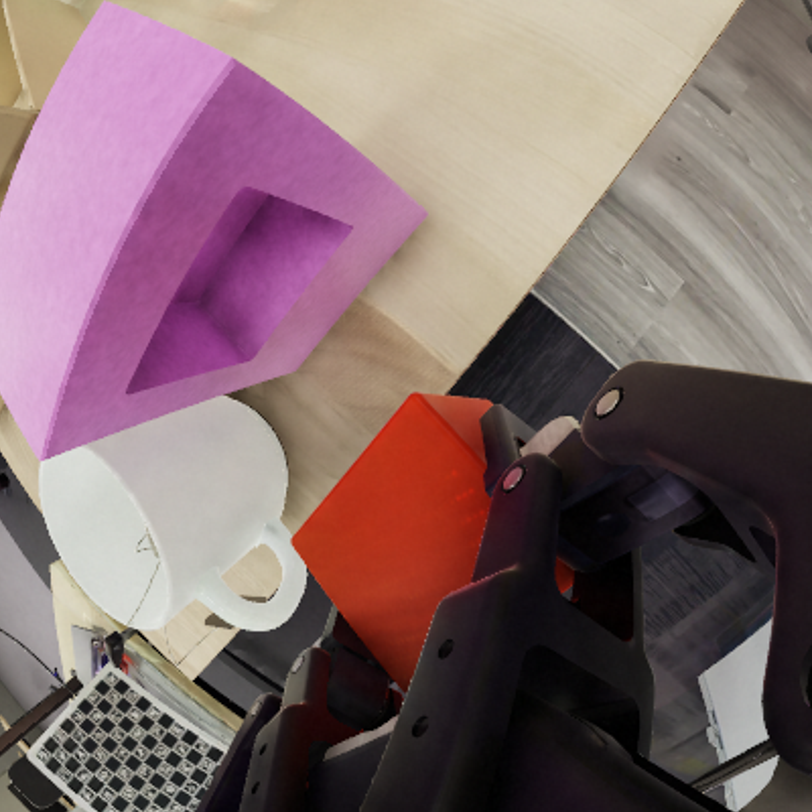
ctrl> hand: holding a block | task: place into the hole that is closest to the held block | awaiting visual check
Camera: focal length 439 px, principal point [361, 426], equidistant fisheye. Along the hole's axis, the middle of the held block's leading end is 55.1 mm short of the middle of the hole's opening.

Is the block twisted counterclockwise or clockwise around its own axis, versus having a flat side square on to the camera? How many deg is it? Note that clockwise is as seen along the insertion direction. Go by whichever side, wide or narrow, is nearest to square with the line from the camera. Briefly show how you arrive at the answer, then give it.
Across its leading end, its midline runs from [343, 520] to [456, 392]
Square to the camera, that would run from [325, 522] to [465, 401]
So it's rolled about 25° counterclockwise
Answer: counterclockwise, 25 deg
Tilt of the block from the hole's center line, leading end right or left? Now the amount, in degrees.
right, 3 deg
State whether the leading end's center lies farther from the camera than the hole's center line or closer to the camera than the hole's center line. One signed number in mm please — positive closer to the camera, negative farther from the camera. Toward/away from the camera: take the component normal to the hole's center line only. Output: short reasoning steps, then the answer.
Leading end at [395, 462], hole at [246, 298]
Gap along the axis ≈ 55.1 mm
Pushed straight in, it lands at [262, 326]
Its miss has a component of 30.5 px farther from the camera
Scale that way ≈ 1.46 px/mm
Offset = 30.5 / 1.46 = 20.9 mm
Answer: -20.9
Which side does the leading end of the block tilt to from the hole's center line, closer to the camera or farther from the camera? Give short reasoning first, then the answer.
If it were straight, the block would be seen about 93° from end-on
It's seen about 73° from end-on
Its rear end leans 93 - 73 = 20° closer to the camera, so its leading end points farther from the camera
Answer: farther
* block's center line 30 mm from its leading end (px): [467, 545]
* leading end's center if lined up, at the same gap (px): [405, 459]
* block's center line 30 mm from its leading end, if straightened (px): [469, 537]
